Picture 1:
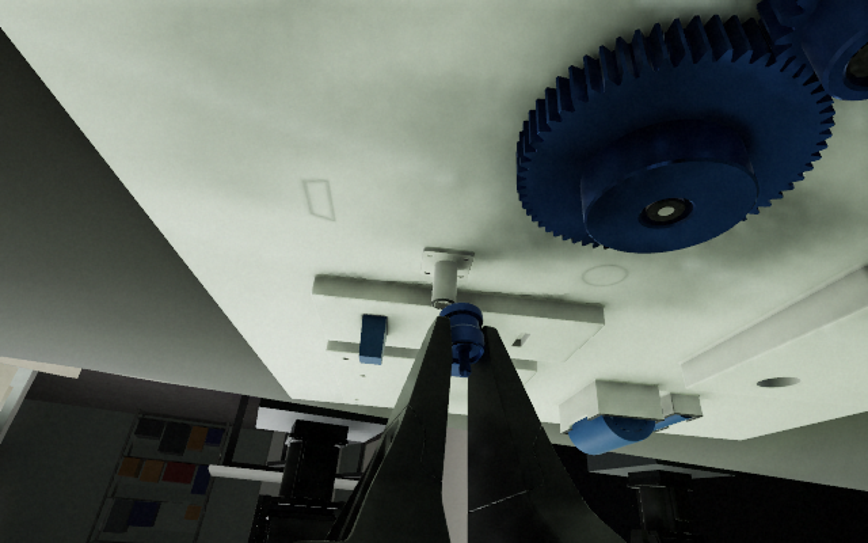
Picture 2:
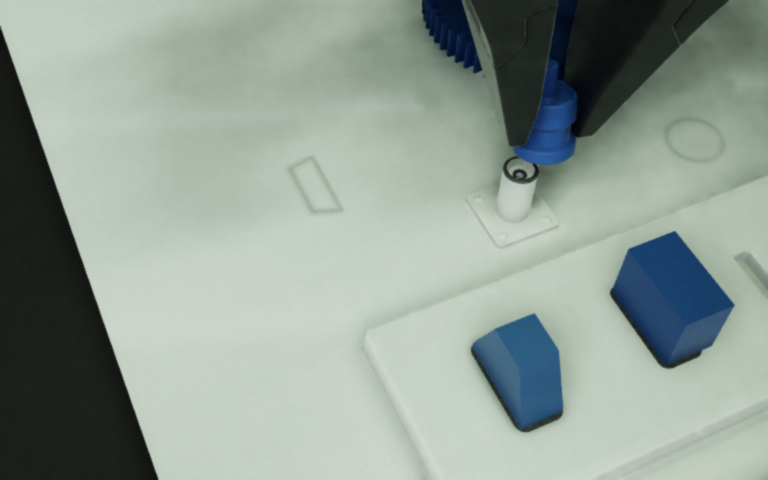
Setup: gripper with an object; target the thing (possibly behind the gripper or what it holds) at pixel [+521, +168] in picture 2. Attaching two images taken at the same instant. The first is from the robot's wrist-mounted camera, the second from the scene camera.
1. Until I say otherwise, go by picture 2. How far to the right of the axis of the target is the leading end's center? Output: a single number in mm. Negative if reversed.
4

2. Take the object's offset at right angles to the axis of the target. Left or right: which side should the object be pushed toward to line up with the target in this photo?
left
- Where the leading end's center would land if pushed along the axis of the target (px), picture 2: [541, 159]

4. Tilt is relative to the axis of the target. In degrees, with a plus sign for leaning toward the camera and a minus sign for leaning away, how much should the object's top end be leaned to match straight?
+15°

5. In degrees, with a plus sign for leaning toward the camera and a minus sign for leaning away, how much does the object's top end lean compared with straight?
-15°
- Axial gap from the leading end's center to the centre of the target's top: 4 mm
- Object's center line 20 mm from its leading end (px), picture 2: [549, 72]
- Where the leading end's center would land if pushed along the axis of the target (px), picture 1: [460, 306]
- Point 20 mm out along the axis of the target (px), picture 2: [533, 109]

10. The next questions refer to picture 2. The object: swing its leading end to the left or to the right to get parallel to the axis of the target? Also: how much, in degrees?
Left, 7 degrees
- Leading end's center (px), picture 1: [460, 315]
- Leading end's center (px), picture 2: [543, 149]

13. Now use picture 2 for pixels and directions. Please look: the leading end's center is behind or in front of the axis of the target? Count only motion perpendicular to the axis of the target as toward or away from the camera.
Behind

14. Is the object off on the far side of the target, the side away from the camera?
Yes
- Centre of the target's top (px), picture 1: [443, 305]
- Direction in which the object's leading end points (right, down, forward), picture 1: [-0.02, -0.70, 0.71]

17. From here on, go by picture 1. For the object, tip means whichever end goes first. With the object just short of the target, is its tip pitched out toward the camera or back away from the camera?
Back away from the camera

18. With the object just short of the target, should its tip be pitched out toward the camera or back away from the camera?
Out toward the camera
